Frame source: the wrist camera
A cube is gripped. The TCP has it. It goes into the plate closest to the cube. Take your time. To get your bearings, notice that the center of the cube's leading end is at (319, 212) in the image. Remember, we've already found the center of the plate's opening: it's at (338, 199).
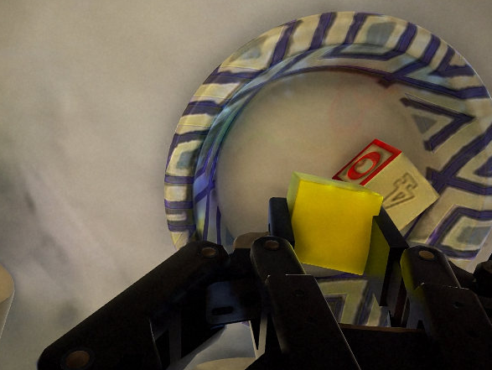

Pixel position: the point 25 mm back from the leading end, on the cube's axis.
(330, 225)
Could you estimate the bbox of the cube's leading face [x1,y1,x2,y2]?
[277, 170, 362, 252]
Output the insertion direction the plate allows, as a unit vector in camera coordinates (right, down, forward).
[-0.05, -0.31, 0.95]
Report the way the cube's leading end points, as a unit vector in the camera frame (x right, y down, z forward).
[0.06, -0.15, 0.99]
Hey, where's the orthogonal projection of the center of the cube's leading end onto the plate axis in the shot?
(342, 204)
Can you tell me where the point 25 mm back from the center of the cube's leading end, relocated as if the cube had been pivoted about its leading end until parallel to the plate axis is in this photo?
(337, 236)
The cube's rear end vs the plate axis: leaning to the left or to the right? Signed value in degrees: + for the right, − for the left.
-6.5
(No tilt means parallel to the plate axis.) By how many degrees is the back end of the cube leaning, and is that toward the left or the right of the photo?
6.5°, toward the left.
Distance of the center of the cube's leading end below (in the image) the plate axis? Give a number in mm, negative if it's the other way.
3.3
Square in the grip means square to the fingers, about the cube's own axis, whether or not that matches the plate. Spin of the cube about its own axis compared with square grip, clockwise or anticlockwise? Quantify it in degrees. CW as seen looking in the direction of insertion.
Clockwise, 8.5 degrees
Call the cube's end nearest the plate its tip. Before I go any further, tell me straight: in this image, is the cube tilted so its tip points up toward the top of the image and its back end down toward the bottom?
No
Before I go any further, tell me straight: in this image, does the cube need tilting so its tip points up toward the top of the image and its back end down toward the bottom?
Yes
